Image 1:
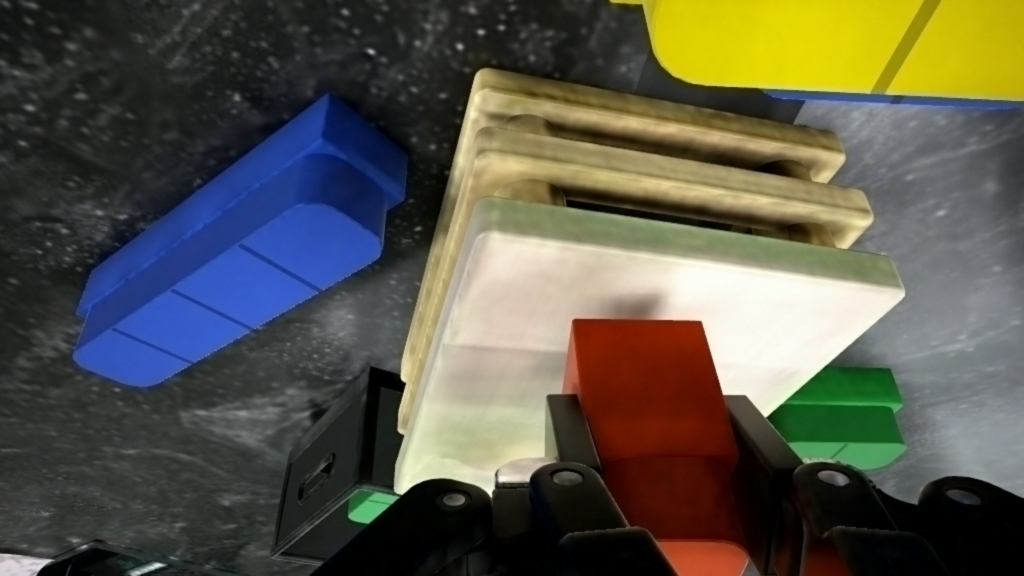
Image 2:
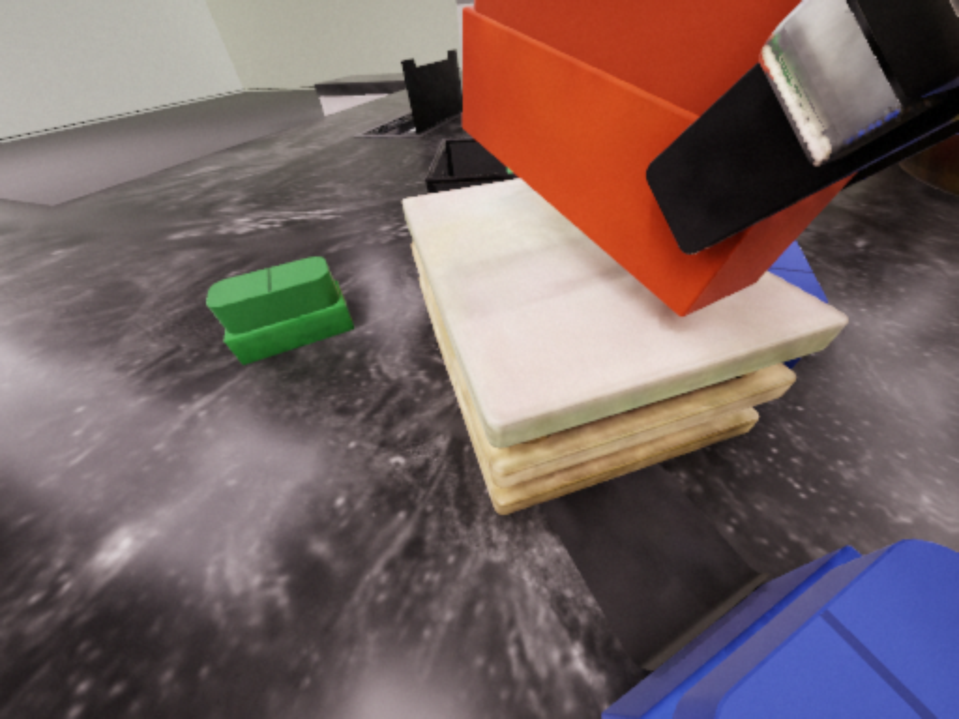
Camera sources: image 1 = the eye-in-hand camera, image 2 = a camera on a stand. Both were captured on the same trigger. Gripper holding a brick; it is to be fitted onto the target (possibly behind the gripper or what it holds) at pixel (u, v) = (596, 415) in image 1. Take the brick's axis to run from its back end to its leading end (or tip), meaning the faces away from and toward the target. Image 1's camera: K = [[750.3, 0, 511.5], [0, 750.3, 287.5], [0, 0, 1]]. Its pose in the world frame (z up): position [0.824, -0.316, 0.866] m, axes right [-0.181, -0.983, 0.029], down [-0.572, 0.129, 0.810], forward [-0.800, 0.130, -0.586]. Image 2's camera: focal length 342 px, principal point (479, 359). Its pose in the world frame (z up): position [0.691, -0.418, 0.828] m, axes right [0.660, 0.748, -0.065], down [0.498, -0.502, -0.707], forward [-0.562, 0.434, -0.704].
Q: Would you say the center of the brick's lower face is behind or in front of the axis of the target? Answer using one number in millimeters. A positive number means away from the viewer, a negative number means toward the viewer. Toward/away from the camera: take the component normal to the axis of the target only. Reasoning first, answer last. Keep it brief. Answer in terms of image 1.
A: Image 1: leading end at (603, 471), target at (596, 415)
Image 2: leading end at (577, 189), target at (555, 239)
Let g be the gap along the axis, d the offset away from image 1's camera, and s the offset to the right in image 1
s ≈ 0.3 mm
In image 1 it looks 16.1 mm out along the axis: 0.9 g + 0.44 d = 16.1
In image 2 it looks 5.9 mm across the axis (right is positive): -0.77 d - 0.64 s = 5.9
Solving: g = 21.8 mm, d = -7.9 mm
Answer: -7.9
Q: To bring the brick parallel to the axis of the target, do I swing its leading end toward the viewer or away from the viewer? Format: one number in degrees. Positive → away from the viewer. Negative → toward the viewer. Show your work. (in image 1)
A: Leading end at (603, 471)
10 mm back along its center line: (607, 501)
If it were straight, that would be at (607, 504)
The difference has a component of 2.4 px toward the viewer
At about 1.24 px/mm, that's 2.4 / 1.24 = 1.9 mm
Its back end leans asin(1.9 / 10) = 11° that way, so its leading end points away from the viewer
Answer: -11
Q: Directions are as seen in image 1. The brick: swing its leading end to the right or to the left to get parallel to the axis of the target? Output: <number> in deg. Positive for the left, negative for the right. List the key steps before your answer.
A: Leading end at (603, 471)
10 mm back along its center line: (607, 501)
If it were straight, that would be at (607, 504)
The difference has a component of 0.7 px to the right
At about 3.56 px/mm, that's 0.7 / 3.56 = 0.2 mm
Its back end leans asin(0.2 / 10) = 1° that way, so its leading end points to the left
Answer: -1
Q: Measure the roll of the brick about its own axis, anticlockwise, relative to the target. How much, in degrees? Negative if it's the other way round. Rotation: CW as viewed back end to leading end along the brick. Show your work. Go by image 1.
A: Across its leading end, its midline runs from (550, 470) to (656, 471)
Matched to the target, that would run from (552, 464) to (653, 477)
So it's rolled about 11° anticlockwise
Answer: 11
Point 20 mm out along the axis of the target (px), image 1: (603, 475)
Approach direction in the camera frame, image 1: [-0.03, -0.81, 0.59]
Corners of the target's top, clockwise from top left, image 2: (400, 198), (581, 166), (859, 318), (488, 428)
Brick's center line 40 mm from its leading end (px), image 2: (618, 41)
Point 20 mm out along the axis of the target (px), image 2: (560, 189)
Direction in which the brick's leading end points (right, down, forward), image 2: [-0.04, 0.58, 0.81]
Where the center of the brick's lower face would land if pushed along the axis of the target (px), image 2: (570, 245)
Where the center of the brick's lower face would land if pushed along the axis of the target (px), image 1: (596, 403)
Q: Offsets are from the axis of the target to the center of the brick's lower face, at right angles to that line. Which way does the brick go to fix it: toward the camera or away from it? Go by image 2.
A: Away from the camera, 5.2 mm.
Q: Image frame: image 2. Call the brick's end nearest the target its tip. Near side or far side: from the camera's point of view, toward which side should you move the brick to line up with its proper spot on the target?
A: Far side
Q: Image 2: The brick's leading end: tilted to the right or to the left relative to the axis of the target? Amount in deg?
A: Left, 8 degrees
